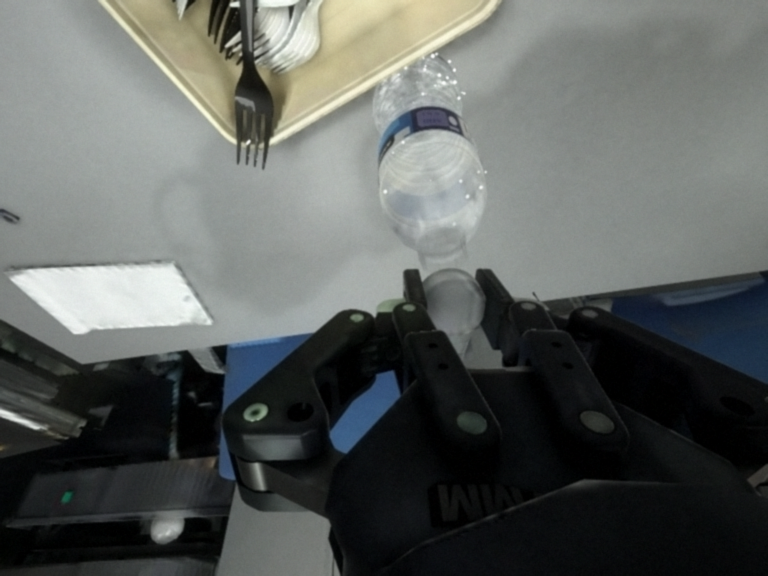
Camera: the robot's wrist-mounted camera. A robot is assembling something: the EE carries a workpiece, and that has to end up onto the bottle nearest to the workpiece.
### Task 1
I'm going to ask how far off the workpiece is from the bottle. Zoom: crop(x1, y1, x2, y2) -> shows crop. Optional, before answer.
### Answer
crop(390, 200, 530, 340)
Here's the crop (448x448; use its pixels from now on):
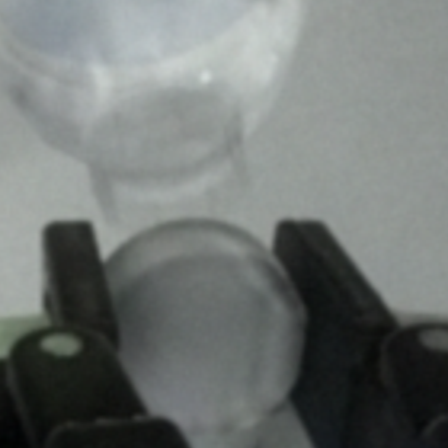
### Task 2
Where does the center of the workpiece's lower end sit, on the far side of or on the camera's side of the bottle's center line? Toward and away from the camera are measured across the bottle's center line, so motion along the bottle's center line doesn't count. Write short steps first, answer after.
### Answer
Leading end at (185, 310), bottle at (171, 187)
Gap along the axis ≈ 20.2 mm
Pushed straight on, it lands at (168, 208)
Its miss has a component of 20.0 px away from the camera
Scale that way ≈ 4.45 px/mm
Offset = 20.0 / 4.45 = 4.5 mm
Final answer: far side
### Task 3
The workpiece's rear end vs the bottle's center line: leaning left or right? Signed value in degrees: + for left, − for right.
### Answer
-6
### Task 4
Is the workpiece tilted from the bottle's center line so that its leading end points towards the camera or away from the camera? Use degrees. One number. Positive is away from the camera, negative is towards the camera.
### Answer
+24
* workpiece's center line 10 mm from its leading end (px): (198, 343)
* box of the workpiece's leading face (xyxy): [83, 214, 287, 398]
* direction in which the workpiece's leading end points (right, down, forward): [-0.01, -0.42, 0.91]
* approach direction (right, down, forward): [-0.02, -0.77, 0.64]
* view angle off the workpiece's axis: 29°
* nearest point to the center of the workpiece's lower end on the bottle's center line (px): (189, 290)
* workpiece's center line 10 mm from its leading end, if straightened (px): (195, 366)
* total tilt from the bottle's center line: 25°
